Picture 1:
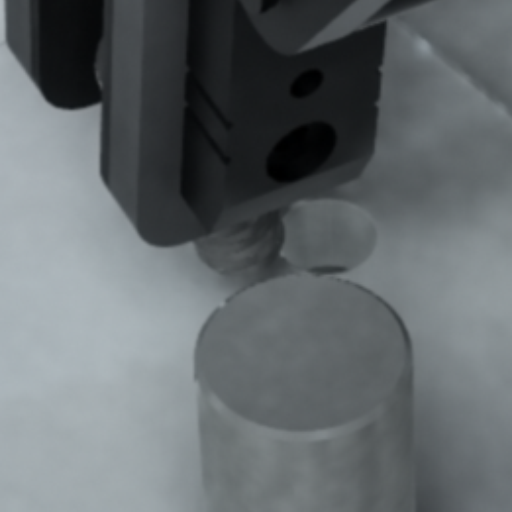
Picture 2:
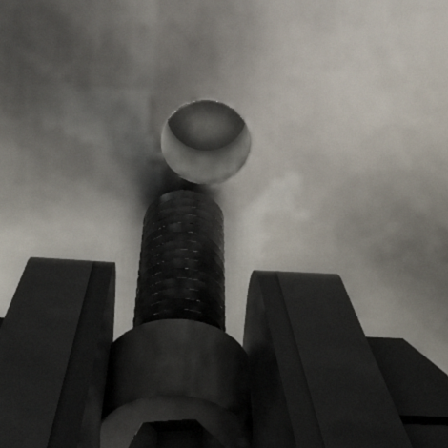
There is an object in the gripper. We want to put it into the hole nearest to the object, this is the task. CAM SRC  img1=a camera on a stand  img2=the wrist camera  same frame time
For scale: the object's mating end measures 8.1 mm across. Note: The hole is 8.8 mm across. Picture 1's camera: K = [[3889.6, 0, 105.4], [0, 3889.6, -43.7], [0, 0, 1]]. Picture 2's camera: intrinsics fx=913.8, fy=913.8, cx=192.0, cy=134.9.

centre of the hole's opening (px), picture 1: (326, 235)
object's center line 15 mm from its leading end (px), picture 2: (179, 326)
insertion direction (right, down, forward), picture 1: [0.06, 0.72, 0.69]
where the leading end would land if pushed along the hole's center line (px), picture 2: (184, 211)
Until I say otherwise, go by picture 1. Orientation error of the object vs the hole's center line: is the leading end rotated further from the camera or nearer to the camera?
further
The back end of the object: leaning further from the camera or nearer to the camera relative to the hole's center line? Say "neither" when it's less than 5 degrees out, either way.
nearer
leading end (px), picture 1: (240, 239)
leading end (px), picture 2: (183, 220)
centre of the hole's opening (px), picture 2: (205, 143)
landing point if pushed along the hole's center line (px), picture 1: (241, 256)
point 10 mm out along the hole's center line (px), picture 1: (323, 159)
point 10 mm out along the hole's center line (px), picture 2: (204, 182)
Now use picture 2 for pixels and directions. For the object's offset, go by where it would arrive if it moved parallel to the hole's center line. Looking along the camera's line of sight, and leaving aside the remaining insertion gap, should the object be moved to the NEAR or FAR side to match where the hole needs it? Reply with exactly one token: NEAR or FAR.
NEAR
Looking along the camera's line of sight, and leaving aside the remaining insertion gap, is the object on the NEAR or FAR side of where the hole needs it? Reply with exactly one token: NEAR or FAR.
FAR
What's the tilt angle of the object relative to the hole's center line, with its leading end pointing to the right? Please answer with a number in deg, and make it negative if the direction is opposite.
-1
